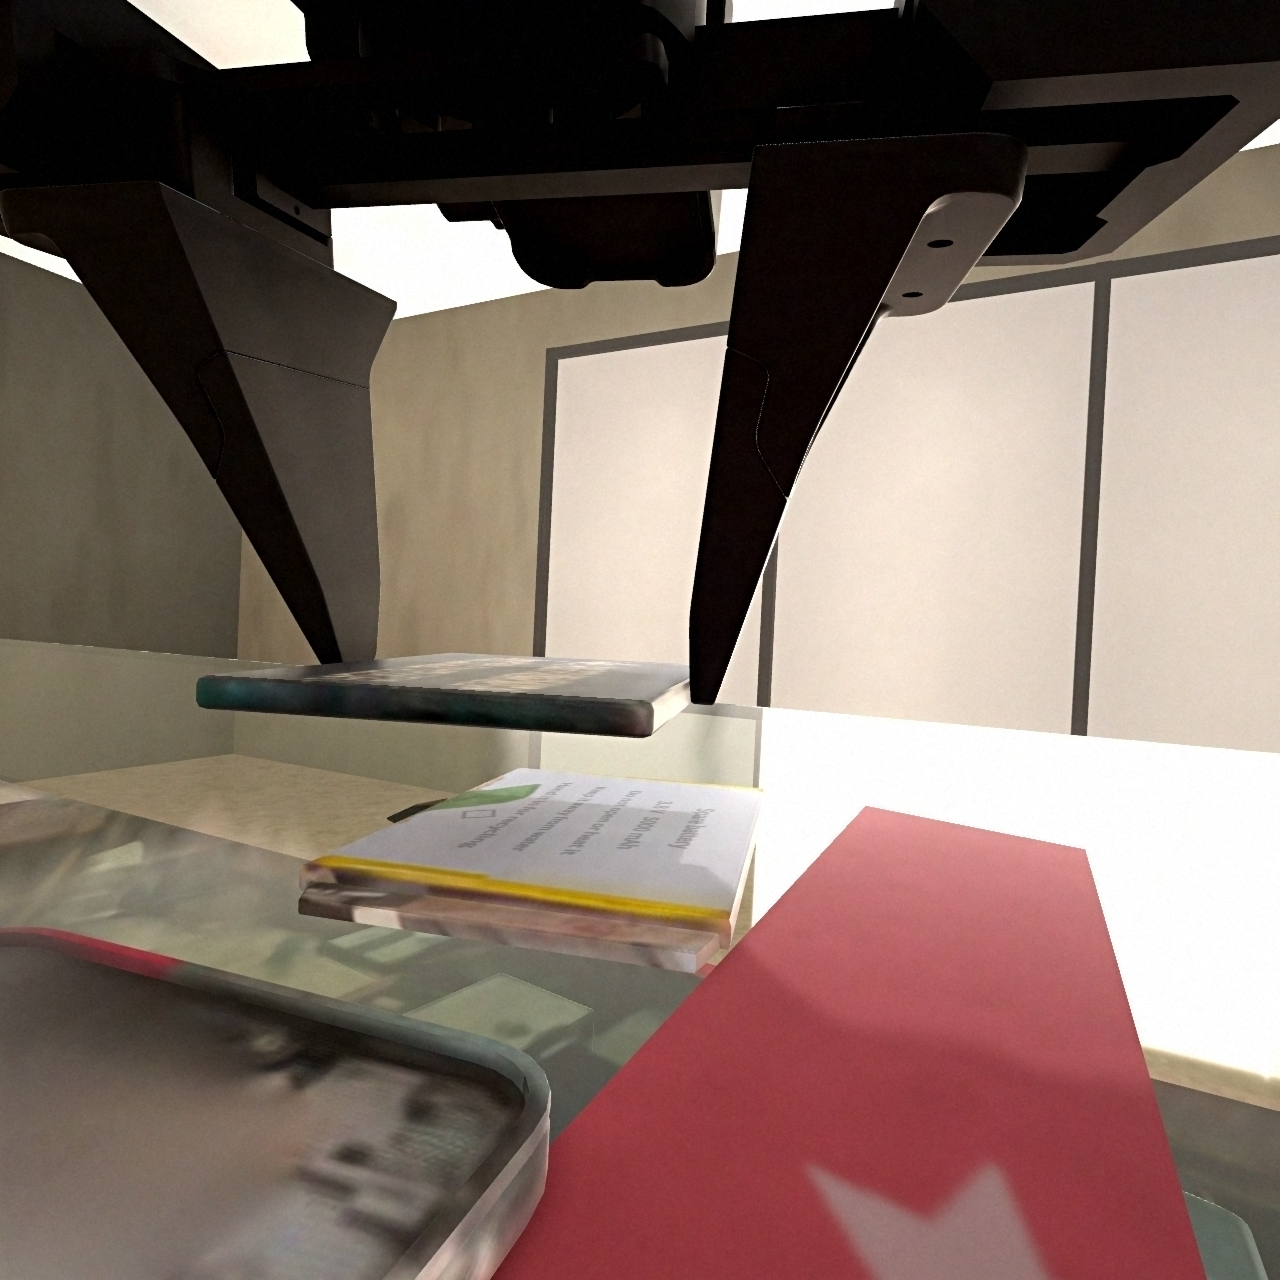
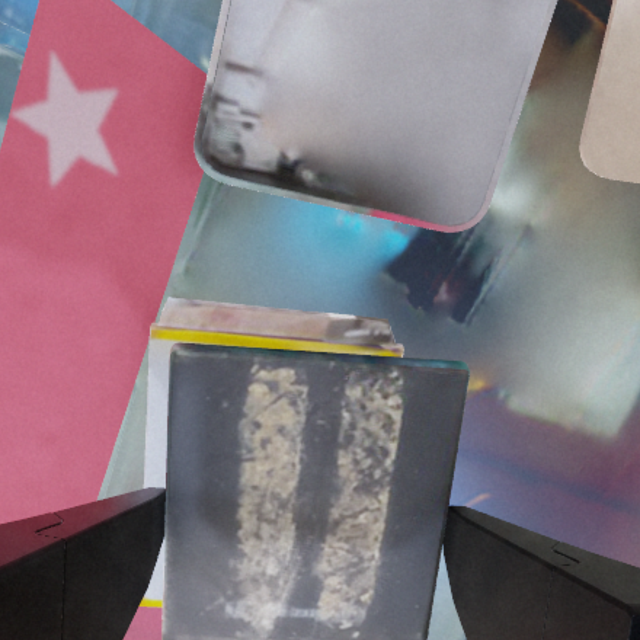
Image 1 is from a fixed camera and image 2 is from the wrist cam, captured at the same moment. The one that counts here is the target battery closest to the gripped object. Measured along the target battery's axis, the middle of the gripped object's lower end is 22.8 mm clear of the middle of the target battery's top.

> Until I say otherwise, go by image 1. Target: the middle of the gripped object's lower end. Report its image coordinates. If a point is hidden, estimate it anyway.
[516, 694]
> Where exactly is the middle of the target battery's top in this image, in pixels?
[589, 816]
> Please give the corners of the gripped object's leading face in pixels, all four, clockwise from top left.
[188, 709], [448, 671], [715, 685], [651, 740]
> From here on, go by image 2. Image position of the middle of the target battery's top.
[264, 485]
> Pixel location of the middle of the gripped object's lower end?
[308, 505]
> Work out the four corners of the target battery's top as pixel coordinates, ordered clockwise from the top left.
[145, 327], [406, 348], [363, 619], [136, 608]
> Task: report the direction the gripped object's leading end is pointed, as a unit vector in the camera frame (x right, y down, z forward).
[-0.07, -0.29, 0.95]
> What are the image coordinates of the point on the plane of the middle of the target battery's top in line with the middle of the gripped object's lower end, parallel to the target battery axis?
[309, 443]
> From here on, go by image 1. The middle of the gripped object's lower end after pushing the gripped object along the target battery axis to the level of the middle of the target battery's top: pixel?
[510, 828]
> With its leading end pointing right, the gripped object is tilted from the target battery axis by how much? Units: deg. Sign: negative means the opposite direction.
+1
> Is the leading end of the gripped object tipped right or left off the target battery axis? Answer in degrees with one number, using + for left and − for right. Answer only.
-1
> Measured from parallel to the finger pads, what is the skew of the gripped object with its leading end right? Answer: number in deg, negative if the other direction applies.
+2
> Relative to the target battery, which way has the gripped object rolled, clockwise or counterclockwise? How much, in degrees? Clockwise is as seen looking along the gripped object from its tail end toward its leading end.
Counterclockwise, 1 degree
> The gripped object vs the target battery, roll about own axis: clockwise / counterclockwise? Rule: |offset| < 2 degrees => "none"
none
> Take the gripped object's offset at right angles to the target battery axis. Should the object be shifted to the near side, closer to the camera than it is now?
No
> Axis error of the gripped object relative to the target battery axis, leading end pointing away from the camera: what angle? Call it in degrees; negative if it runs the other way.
+1
